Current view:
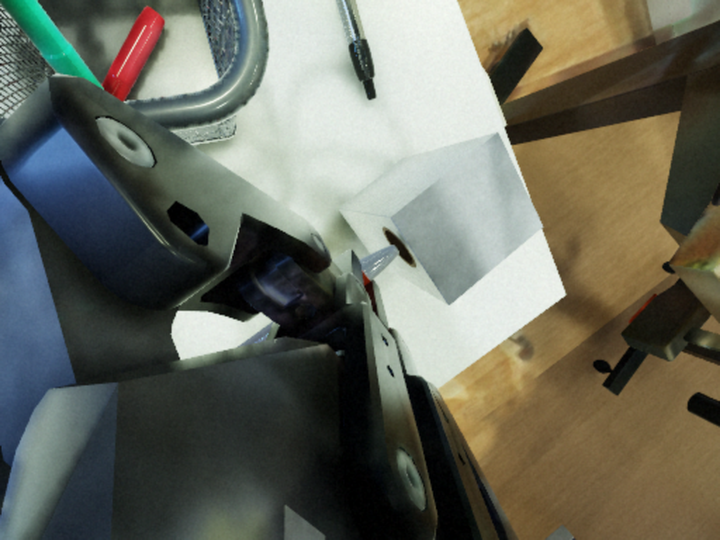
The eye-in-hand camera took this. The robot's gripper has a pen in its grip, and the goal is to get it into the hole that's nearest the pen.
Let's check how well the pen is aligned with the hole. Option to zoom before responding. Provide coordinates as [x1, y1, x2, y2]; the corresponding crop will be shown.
[320, 170, 470, 320]
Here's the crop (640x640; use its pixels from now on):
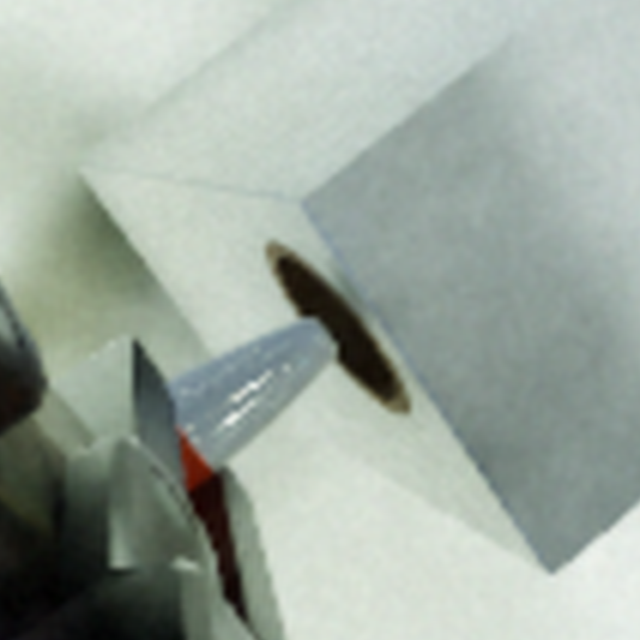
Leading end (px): [327, 332]
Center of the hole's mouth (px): [336, 329]
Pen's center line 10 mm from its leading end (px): [238, 394]
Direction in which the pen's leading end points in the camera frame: [0.81, -0.57, -0.11]
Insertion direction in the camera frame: [0.78, -0.62, 0.09]
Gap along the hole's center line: 0.9 mm
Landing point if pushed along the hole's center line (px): [334, 326]
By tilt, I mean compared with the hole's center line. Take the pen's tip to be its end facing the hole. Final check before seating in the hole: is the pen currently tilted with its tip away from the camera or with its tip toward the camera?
It is tilted with its tip 11° toward the camera.
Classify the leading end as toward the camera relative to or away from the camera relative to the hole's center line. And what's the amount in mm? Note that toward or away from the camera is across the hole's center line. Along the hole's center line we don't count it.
Can't tell exactly from this view: somewhere between 7.0 mm toward and 5.0 mm away. I'd look again from closer, or from another side.
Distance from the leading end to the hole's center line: 0.3 mm
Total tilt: 12°
